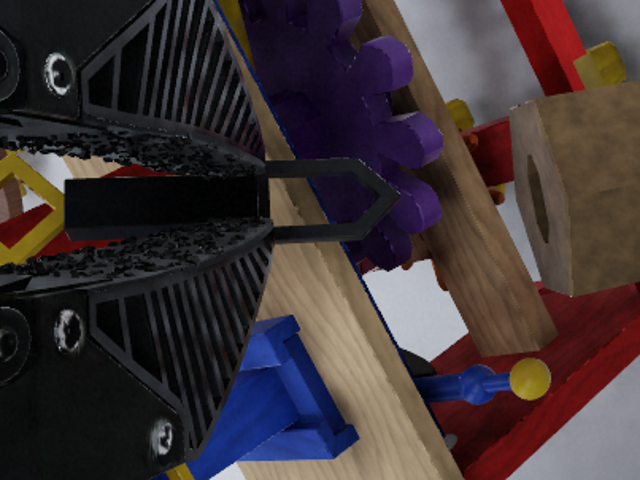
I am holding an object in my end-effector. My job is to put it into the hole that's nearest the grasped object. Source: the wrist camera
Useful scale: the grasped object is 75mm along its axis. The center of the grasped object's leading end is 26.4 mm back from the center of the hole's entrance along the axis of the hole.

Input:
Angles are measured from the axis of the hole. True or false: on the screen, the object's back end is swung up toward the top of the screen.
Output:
True

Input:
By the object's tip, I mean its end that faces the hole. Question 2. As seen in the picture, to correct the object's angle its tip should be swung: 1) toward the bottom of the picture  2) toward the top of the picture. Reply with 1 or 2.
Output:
2

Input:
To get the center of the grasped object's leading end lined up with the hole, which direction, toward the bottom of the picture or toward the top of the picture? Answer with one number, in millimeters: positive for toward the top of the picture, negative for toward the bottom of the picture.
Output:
-5.7

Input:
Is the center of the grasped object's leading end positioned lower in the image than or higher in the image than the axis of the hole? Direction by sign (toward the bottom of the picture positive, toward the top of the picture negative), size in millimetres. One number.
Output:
-5.7

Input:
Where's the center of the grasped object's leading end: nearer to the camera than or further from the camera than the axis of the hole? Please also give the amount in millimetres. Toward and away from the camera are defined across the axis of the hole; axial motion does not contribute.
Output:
Nearer, 2.7 mm

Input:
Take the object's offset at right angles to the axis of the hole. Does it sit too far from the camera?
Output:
No.

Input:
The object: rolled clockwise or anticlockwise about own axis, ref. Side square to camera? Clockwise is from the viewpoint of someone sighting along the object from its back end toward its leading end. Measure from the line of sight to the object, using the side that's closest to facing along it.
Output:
Anticlockwise
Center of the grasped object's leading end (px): [400, 197]
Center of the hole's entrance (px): [537, 199]
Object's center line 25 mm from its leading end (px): [259, 202]
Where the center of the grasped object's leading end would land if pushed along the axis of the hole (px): [535, 170]
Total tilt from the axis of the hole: 9 deg
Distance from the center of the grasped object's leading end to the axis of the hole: 6.3 mm
